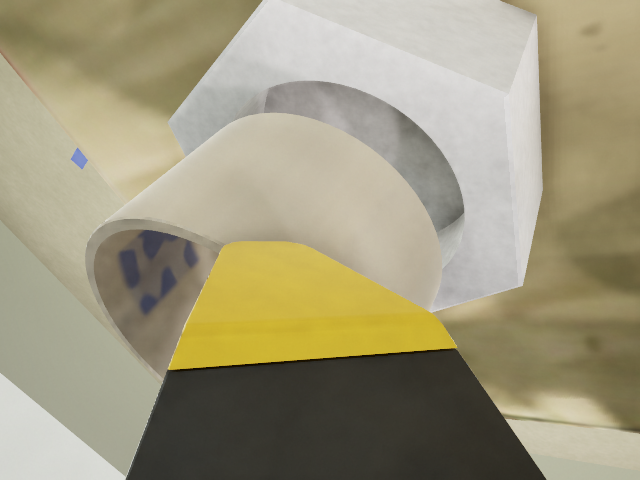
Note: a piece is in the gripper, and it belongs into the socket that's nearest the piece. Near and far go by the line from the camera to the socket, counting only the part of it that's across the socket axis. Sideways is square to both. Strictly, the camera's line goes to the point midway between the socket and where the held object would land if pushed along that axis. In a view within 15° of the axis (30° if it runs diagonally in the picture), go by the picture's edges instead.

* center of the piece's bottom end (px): (310, 237)
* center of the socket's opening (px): (335, 200)
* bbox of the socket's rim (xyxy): [224, 81, 463, 290]
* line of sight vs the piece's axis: 50°
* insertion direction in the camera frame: [0.40, -0.65, 0.64]
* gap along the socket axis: 19.1 mm
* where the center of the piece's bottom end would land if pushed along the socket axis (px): (334, 200)
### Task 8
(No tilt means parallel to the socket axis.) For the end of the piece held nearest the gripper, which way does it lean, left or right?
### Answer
left
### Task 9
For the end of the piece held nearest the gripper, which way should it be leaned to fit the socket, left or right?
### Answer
right
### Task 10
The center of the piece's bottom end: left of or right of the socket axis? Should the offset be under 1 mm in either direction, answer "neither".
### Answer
neither
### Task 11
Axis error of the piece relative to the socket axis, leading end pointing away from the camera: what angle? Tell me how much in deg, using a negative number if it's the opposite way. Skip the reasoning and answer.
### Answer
+1
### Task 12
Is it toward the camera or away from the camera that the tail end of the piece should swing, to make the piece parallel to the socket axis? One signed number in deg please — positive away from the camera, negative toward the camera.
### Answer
+1
